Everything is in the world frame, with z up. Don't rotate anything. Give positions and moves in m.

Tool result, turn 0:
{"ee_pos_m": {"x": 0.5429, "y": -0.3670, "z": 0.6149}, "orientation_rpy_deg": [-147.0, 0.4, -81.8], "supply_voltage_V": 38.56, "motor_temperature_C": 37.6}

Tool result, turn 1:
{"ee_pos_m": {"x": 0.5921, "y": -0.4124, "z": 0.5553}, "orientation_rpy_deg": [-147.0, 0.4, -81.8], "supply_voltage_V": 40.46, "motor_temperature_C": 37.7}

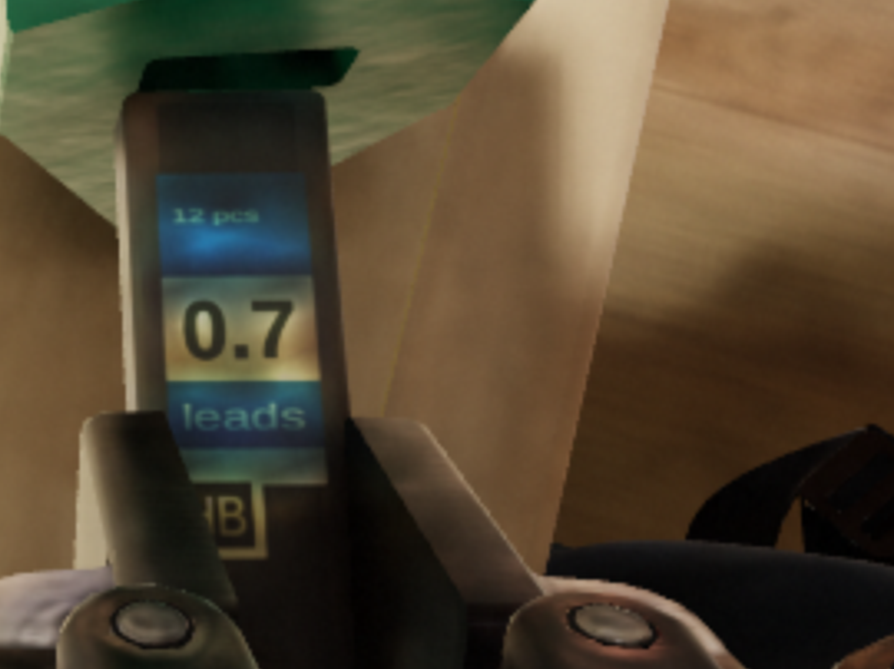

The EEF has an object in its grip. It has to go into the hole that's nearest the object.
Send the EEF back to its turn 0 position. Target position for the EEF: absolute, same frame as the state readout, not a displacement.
{"x": 0.5429, "y": -0.3670, "z": 0.6149}
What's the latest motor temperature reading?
37.7 C
